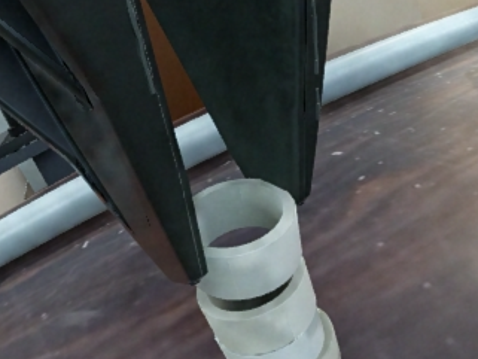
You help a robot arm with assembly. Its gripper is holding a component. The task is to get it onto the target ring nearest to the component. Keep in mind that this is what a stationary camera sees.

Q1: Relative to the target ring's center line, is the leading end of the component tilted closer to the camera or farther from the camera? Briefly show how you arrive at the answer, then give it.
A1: If it were straight, the component would be seen about 54° from end-on
It's seen about 47° from end-on
Its top leans 54 - 47 = 7° closer to the camera, so its leading end points farther from the camera
So: farther
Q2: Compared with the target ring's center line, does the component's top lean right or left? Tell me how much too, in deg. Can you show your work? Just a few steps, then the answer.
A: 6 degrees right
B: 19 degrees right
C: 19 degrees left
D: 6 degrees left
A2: Leading end at (244, 257)
10 mm back along its center line: (233, 214)
If it were straight, that would be at (226, 213)
The difference has a component of 6.3 px right
At about 5.85 px/mm, that's 6.3 / 5.85 = 1.1 mm
Its top leans asin(1.1 / 10) = 6° that way, so its leading end points left
So: A
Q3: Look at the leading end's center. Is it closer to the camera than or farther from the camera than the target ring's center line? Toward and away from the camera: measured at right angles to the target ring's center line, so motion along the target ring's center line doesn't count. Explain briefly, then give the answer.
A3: Leading end at (244, 257), target ring at (249, 276)
Gap along the axis ≈ 3.0 mm
Pushed straight on, it lands at (249, 269)
Its miss has a component of 6.8 px farther from the camera
Scale that way ≈ 3.31 px/mm
Offset = 6.8 / 3.31 = 2.1 mm
So: farther
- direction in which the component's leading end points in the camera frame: [0.19, 0.75, 0.63]
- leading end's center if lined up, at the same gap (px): (243, 264)
